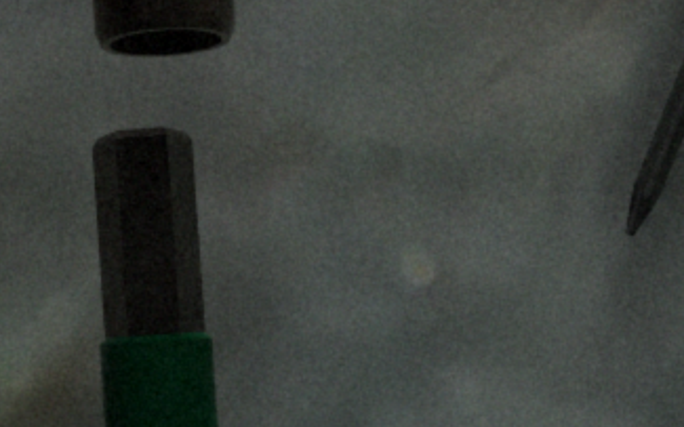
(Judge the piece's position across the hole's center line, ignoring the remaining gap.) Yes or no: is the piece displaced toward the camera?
No
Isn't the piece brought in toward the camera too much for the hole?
No
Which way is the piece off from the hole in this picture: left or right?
left
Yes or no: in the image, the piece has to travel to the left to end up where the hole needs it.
No
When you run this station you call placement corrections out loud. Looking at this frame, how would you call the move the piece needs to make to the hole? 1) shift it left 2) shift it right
2
